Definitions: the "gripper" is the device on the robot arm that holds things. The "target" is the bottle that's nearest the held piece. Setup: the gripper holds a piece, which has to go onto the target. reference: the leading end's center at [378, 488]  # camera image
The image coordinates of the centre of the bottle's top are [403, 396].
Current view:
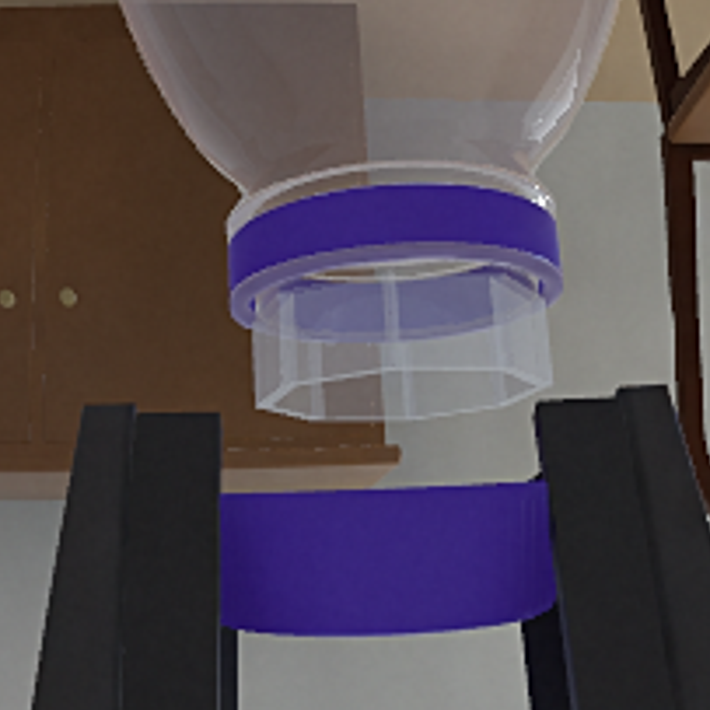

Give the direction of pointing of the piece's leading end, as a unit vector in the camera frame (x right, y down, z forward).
[-0.03, -0.98, 0.20]
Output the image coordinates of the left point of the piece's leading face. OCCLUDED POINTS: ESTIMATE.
[202, 493]
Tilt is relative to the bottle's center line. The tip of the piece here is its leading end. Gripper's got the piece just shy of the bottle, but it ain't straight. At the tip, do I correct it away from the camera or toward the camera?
Away
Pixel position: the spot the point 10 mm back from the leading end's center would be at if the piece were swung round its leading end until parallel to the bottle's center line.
[384, 597]
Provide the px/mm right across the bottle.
10.9
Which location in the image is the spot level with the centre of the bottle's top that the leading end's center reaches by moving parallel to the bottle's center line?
[373, 401]
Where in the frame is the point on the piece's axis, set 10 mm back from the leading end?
[382, 596]
